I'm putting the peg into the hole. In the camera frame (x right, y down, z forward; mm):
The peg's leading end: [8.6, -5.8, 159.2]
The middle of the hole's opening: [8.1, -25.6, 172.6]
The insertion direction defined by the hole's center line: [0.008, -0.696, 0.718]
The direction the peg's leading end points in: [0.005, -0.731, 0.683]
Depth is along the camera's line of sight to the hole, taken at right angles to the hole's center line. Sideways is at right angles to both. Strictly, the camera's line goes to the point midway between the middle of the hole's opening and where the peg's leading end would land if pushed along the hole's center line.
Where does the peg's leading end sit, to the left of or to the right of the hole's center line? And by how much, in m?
right, 0.0004 m
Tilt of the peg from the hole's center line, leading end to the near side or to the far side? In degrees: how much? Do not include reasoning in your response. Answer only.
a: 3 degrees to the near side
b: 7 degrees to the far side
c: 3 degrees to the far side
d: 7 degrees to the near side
a
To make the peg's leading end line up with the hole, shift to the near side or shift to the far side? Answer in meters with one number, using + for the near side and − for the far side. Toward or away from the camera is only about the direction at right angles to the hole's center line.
0.0050
